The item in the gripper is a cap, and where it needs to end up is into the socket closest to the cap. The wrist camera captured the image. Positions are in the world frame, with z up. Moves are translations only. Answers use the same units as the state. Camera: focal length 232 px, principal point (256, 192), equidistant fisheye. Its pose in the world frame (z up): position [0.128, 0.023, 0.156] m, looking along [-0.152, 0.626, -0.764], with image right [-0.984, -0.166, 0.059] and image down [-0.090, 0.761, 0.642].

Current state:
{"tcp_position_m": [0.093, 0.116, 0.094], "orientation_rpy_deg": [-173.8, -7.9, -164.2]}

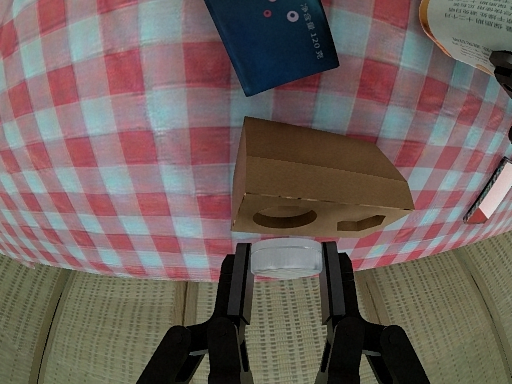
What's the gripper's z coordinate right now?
0.094 m
